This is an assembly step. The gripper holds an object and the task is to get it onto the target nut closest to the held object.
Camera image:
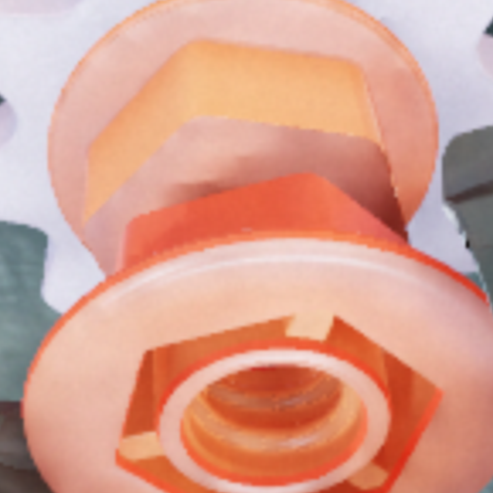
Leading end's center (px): (261, 308)
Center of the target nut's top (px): (250, 249)
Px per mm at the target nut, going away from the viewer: 9.4
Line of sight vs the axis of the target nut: 41.0°
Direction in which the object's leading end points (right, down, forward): [-0.01, -0.66, 0.75]
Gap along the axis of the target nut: 4.4 mm
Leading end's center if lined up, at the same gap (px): (254, 286)
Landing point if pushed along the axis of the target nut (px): (257, 270)
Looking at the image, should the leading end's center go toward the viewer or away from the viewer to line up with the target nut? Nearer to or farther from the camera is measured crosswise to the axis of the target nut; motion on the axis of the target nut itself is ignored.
Toward
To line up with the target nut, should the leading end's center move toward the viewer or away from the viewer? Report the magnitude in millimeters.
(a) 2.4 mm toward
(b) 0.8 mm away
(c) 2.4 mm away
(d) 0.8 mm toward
a
